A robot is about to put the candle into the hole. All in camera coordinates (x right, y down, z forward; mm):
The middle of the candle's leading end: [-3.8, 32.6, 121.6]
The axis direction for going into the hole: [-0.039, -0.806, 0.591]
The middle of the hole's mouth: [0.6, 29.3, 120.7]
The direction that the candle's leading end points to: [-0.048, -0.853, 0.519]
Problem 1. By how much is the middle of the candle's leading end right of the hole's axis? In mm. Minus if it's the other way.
-4.5
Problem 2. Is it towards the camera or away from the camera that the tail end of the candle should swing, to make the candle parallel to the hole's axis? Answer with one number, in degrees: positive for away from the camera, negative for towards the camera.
-5
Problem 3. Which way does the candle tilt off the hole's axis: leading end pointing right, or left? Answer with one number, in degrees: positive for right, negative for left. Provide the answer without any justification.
-1
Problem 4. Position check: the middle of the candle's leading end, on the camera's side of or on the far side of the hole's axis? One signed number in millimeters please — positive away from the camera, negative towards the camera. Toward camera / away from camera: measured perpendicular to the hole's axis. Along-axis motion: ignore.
2.7
